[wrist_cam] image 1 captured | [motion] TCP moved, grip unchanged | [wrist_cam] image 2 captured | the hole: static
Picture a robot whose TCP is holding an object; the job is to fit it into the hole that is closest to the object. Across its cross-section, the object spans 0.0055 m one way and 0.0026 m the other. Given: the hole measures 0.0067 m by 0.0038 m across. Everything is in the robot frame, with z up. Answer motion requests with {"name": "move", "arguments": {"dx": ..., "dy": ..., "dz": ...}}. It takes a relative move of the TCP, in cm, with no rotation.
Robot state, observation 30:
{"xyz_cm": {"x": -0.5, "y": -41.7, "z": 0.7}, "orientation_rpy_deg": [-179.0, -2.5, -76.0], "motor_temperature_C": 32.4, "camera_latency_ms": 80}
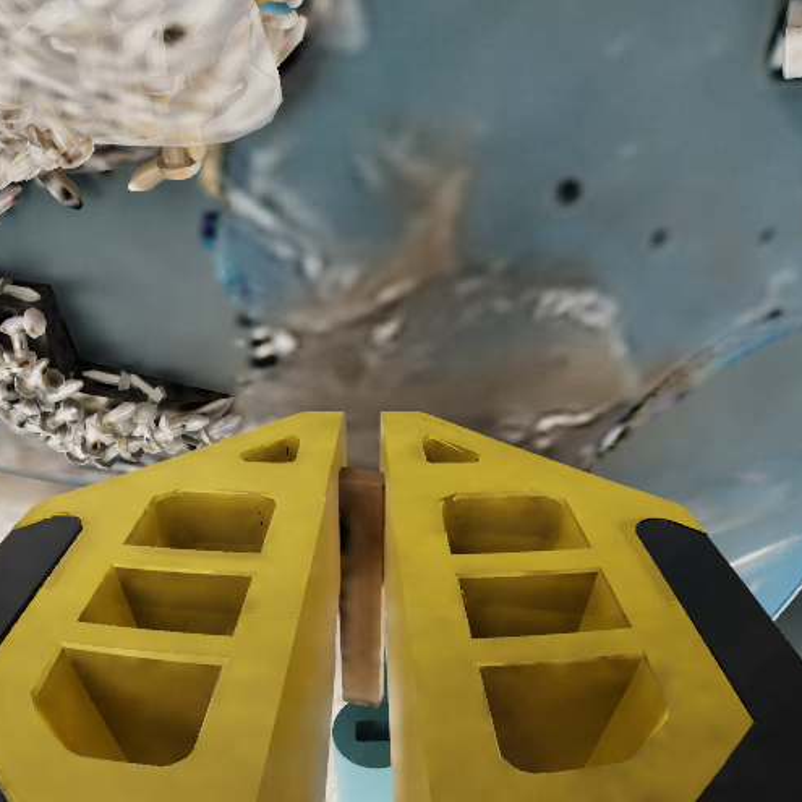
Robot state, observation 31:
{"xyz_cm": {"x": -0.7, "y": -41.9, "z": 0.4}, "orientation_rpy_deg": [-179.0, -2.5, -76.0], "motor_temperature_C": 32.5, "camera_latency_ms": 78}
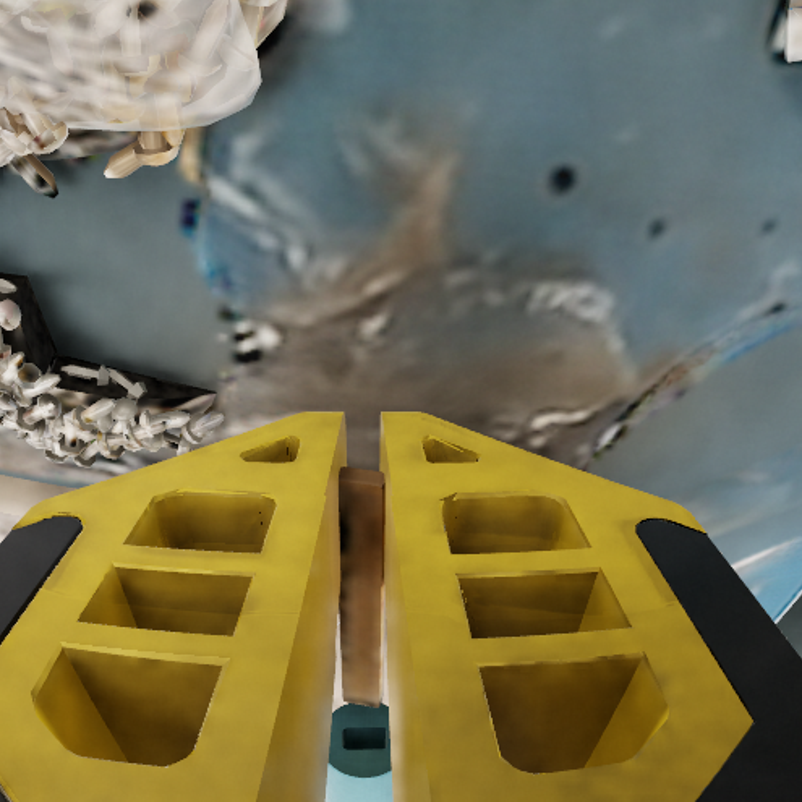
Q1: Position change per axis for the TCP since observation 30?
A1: {"x": -0.2, "y": -0.2, "z": -0.3}

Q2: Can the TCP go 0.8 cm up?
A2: {"name": "move", "arguments": {"dx": 0.0, "dy": 0.0, "dz": 0.8}}
